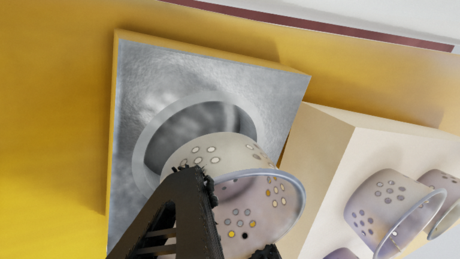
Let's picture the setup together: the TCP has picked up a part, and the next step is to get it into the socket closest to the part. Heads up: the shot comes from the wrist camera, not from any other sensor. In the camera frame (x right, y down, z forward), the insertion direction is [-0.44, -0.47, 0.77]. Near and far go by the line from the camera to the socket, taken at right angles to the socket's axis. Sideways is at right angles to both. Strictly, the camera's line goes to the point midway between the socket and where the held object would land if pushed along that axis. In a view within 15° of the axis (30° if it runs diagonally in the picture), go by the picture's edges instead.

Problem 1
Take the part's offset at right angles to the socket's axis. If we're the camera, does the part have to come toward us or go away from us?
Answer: toward us

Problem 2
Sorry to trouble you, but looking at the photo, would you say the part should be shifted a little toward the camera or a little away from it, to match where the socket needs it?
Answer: toward

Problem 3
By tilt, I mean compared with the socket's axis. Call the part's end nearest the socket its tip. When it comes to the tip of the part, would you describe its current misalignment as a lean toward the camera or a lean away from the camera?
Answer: Toward

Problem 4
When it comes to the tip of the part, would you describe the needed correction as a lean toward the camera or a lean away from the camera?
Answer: Away

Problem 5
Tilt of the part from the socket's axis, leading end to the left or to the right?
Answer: right

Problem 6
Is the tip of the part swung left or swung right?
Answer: It's swung right.

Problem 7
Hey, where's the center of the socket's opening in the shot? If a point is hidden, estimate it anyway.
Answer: (206, 156)

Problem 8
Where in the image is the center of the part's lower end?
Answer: (214, 172)

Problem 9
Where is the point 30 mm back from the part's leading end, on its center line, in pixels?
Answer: (229, 217)

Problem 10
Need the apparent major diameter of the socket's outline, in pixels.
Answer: 122 px

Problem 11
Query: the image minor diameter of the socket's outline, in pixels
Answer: 91 px

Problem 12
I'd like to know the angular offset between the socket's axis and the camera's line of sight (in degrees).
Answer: 41.6 degrees

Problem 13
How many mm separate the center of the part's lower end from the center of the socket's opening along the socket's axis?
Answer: 5.2 mm

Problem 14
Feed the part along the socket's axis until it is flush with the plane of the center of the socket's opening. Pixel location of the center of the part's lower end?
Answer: (210, 166)

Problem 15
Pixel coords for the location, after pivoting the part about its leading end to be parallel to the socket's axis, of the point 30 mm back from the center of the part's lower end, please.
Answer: (238, 210)
